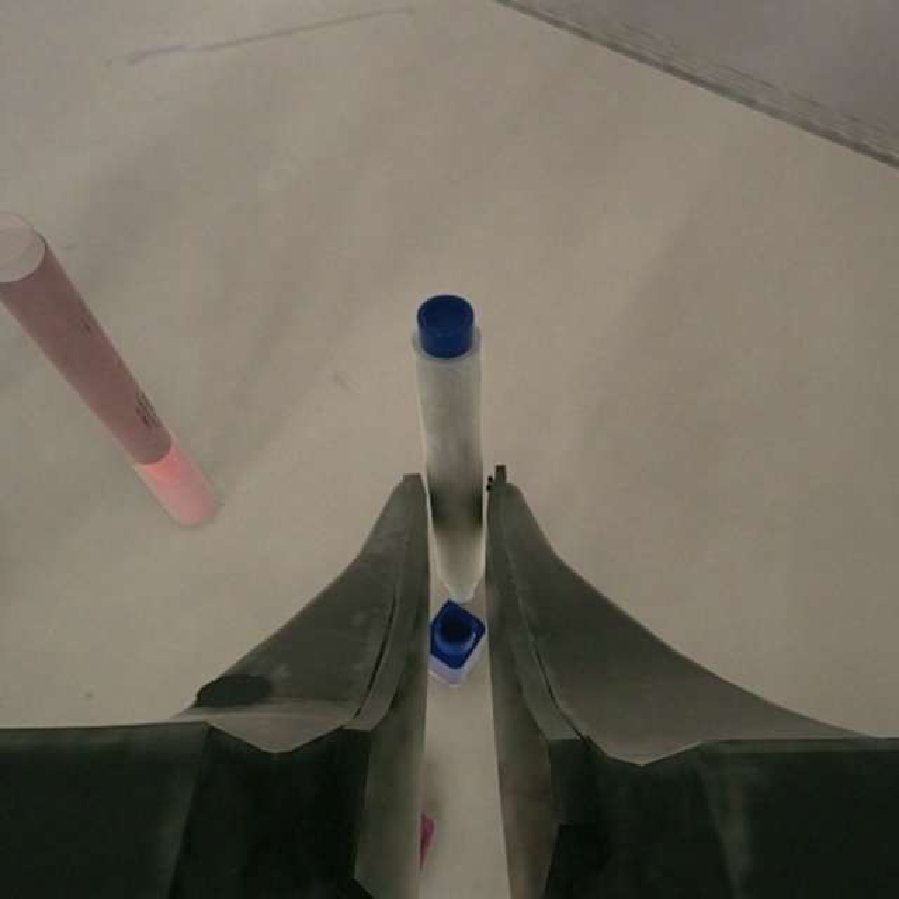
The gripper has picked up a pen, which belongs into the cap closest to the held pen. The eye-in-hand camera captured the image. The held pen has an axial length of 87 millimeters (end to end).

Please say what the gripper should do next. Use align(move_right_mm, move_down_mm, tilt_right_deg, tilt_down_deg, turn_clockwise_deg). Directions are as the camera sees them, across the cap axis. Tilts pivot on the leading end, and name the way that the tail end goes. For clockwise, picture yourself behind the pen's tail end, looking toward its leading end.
align(-1.4, 3.0, 3, 10, 0)
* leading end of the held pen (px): (462, 600)
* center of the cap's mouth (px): (455, 625)
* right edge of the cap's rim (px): (472, 625)
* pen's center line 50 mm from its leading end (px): (454, 471)
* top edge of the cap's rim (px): (455, 609)
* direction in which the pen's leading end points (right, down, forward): [0.04, 0.57, 0.82]
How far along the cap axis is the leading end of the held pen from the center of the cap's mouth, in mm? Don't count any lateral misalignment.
Can't tell exactly when looking along the axis: probably 0 to 20 mm. A look from the side would settle it.
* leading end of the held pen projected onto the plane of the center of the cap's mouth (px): (461, 612)
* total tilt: 10°
